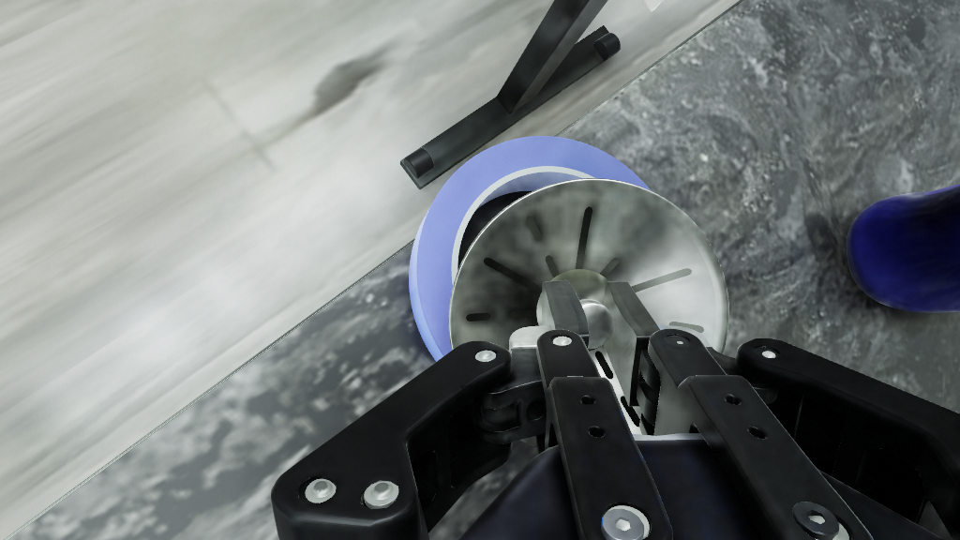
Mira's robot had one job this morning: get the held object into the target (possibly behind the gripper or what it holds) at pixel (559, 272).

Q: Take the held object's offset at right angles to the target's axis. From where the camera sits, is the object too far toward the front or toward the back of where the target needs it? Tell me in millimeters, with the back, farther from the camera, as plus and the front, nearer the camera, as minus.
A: -4.9 mm
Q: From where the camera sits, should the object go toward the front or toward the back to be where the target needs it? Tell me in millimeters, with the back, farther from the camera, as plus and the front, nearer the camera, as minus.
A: +4.9 mm
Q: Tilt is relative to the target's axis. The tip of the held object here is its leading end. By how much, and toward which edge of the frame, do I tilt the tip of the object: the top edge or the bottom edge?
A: 11° toward the bottom edge
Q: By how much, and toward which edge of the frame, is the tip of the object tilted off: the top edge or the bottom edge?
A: 11° toward the top edge
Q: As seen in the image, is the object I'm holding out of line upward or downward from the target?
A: downward
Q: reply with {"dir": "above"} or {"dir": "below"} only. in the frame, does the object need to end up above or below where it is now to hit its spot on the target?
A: {"dir": "above"}
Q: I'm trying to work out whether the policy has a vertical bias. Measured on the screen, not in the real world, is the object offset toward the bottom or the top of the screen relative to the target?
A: Bottom
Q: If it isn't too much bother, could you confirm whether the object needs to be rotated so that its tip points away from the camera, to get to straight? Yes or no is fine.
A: No
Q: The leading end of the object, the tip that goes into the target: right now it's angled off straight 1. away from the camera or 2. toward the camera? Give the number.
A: 1
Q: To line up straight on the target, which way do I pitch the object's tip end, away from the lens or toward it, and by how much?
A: Toward the lens, 16°
